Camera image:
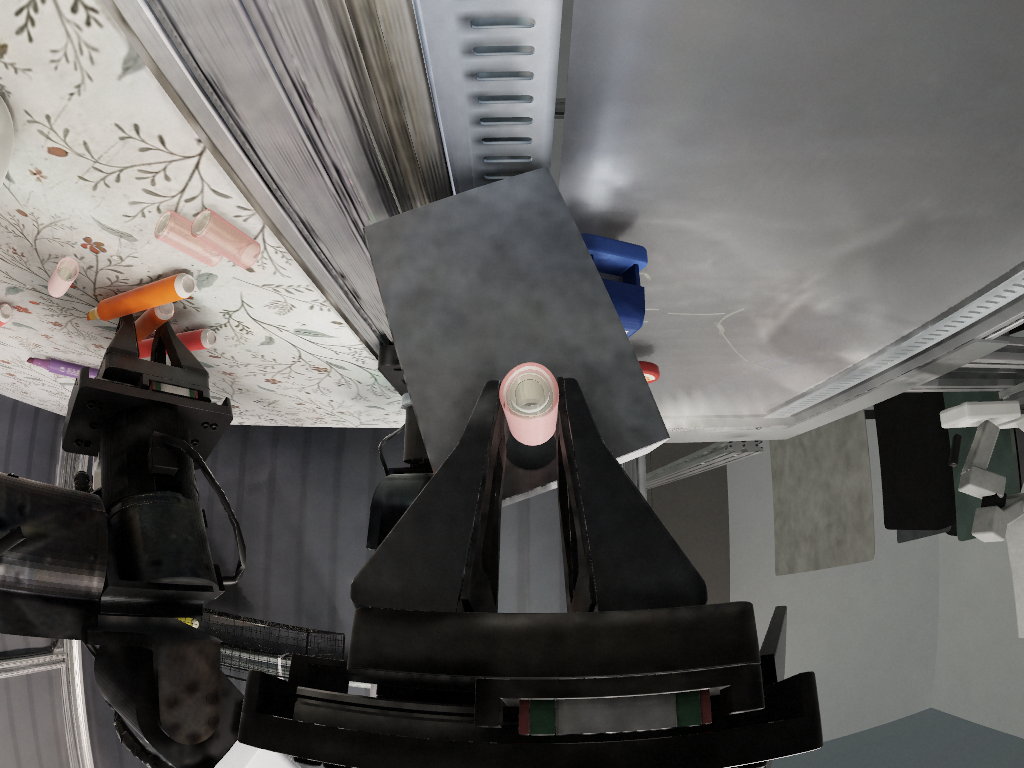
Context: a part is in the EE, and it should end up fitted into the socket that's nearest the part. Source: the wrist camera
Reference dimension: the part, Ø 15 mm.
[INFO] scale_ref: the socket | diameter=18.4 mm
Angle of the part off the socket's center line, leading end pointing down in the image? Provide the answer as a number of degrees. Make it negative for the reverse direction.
1
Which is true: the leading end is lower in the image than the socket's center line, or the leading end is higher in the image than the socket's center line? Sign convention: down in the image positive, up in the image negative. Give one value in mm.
-6
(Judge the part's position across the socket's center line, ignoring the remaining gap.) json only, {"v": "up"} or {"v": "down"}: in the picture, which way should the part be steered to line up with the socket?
{"v": "down"}
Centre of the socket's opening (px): (530, 440)
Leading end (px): (532, 421)
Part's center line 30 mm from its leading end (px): (529, 396)
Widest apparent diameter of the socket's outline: 59 px
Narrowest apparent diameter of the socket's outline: 58 px
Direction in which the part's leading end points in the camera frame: [0.06, 0.28, 0.96]
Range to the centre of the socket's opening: 16.5 cm
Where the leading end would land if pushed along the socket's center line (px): (532, 422)
